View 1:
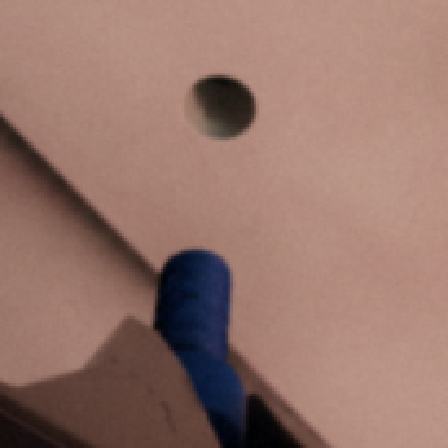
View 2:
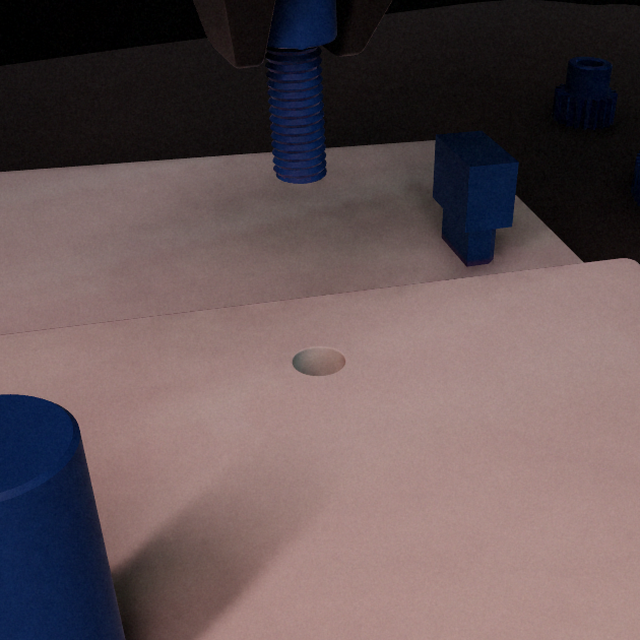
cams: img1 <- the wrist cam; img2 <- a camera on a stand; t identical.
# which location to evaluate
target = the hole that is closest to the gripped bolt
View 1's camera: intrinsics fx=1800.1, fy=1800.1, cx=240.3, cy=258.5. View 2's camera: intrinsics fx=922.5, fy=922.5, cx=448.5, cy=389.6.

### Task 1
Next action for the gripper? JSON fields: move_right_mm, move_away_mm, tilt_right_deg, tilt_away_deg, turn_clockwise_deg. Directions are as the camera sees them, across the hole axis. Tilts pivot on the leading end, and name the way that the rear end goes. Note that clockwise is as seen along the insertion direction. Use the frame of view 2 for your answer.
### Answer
{"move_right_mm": 2.0, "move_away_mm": -1.6, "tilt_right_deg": 1, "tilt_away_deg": 0, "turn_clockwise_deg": 0}
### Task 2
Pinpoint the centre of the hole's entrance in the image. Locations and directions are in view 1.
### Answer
(219, 108)
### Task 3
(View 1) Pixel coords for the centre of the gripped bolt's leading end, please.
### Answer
(195, 278)
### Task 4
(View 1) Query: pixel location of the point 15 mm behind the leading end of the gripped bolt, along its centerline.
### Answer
(187, 362)
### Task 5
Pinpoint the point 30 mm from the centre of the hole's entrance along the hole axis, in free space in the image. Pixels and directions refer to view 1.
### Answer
(202, 241)
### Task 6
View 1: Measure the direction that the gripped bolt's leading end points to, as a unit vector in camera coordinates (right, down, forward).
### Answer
[0.04, -0.58, 0.81]
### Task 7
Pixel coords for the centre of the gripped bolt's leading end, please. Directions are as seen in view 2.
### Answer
(300, 173)
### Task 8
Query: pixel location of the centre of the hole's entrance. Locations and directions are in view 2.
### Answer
(318, 360)
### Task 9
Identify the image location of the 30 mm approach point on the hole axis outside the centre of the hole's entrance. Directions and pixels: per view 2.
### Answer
(314, 199)
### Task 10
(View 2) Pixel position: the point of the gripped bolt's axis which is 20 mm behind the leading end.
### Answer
(292, 39)
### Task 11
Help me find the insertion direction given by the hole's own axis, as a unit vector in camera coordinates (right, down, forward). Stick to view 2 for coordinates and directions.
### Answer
[-0.06, 0.82, 0.57]
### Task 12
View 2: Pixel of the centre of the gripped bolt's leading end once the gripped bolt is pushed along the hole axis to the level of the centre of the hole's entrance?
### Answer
(307, 355)
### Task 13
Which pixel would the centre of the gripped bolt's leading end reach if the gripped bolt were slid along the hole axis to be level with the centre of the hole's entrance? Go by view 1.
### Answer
(215, 125)
